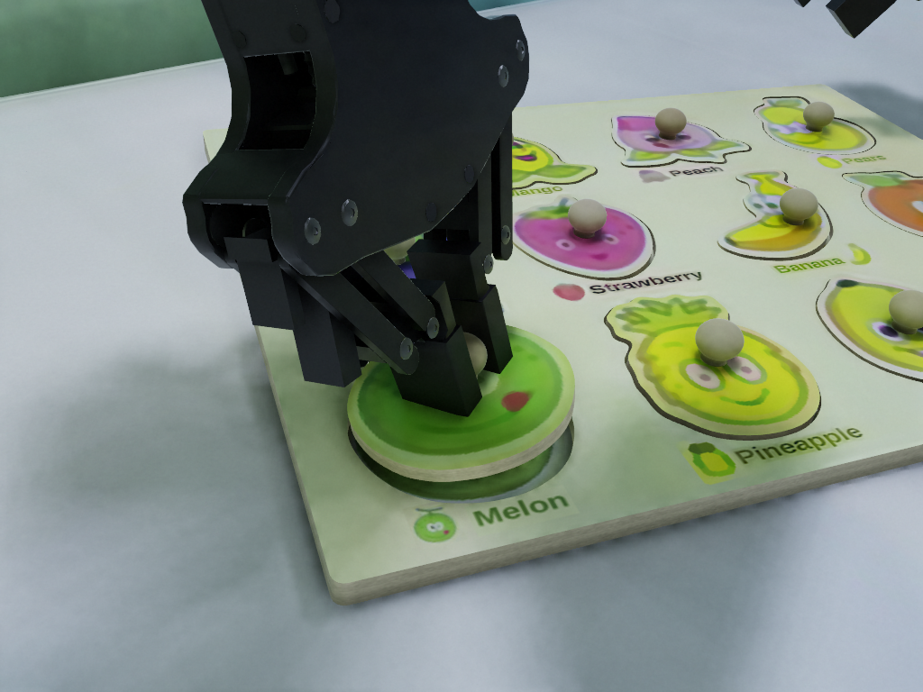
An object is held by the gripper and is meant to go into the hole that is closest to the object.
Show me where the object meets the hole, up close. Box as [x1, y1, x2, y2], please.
[150, 140, 630, 620]
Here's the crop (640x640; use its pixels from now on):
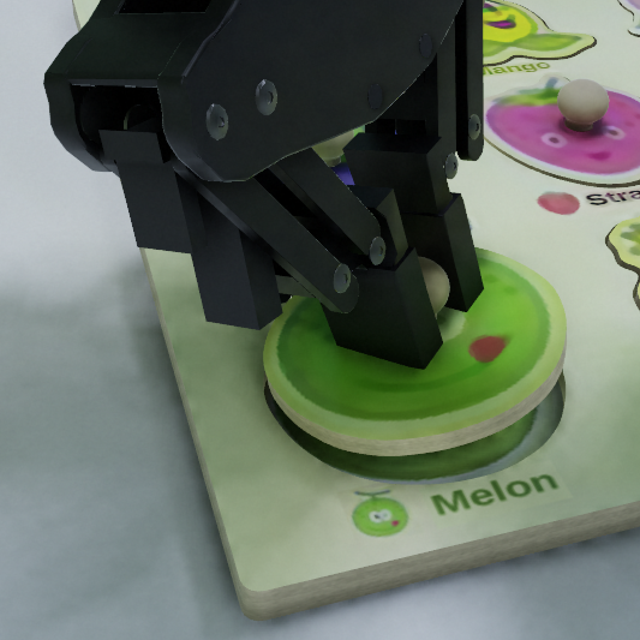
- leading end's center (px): [402, 327]
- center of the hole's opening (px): [403, 356]
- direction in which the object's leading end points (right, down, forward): [0.10, 0.77, 0.63]
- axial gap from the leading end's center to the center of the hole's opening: 7 mm
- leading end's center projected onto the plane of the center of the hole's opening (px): [400, 354]
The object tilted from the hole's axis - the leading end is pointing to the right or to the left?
right
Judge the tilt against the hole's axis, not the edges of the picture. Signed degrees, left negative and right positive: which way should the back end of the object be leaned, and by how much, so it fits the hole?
+9.6°
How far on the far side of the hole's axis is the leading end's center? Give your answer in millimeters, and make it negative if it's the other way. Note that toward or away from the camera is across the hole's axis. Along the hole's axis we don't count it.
0
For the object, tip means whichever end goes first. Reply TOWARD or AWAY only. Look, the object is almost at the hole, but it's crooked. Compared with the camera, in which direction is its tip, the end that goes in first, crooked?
AWAY
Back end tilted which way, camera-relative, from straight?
Toward the camera.
